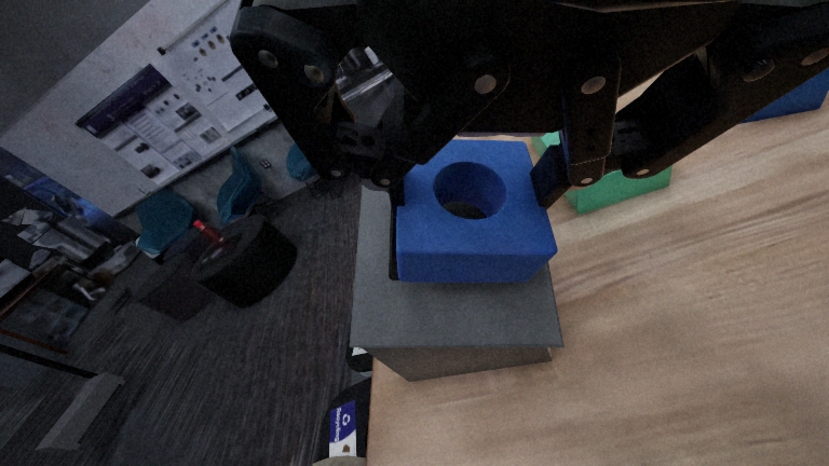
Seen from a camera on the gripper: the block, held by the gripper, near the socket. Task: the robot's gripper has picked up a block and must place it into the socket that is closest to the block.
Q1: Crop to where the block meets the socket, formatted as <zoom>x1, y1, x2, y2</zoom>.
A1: <zoom>360, 80, 670, 390</zoom>
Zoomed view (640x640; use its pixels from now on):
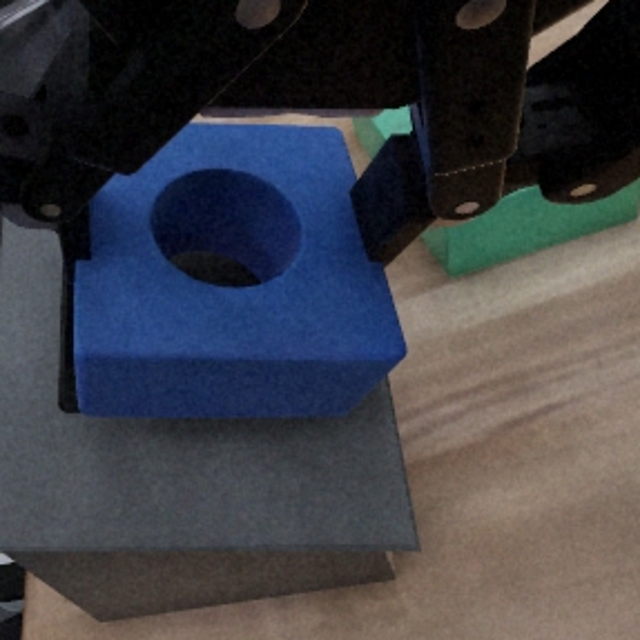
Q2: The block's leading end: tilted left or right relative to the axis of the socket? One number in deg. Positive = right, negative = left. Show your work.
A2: Leading end at (203, 302)
30 mm back along its center line: (219, 242)
If it were straight, that would be at (211, 257)
The difference has a component of 6.2 px right
At about 3.84 px/mm, that's 6.2 / 3.84 = 1.6 mm
Its back end leans asin(1.6 / 30) = 3° that way, so its leading end points left
Answer: -3
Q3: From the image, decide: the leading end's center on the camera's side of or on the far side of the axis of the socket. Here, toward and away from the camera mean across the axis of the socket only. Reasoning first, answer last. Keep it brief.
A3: Leading end at (203, 302), socket at (176, 296)
Gap along the axis ≈ 10.1 mm
Pushed straight in, it lands at (201, 314)
Its miss has a component of 14.6 px towards the camera
Scale that way ≈ 2.79 px/mm
Offset = 14.6 / 2.79 = 5.2 mm
Answer: Camera's side
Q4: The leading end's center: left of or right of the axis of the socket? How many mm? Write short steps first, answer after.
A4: Leading end at (203, 302), socket at (176, 296)
Gap along the axis ≈ 10.1 mm
Pushed straight in, it lands at (201, 314)
Its miss has a component of 26.3 px right
Scale that way ≈ 3.06 px/mm
Offset = 26.3 / 3.06 = 8.6 mm
Answer: Right, 8.6 mm
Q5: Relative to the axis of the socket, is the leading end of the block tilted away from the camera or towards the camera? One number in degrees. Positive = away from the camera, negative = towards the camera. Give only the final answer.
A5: -9
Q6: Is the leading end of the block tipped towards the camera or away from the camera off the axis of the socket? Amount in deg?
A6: Towards, 9°
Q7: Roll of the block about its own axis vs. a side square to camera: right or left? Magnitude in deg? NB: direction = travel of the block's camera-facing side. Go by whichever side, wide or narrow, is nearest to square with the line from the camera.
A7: Right, 18°
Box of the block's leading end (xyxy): [77, 208, 352, 418]
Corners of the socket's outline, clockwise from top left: (64, 202), (282, 193), (311, 409), (57, 413)
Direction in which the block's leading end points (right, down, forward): [-0.01, 0.51, 0.86]
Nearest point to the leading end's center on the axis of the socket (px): (177, 283)
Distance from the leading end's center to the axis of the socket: 10.1 mm
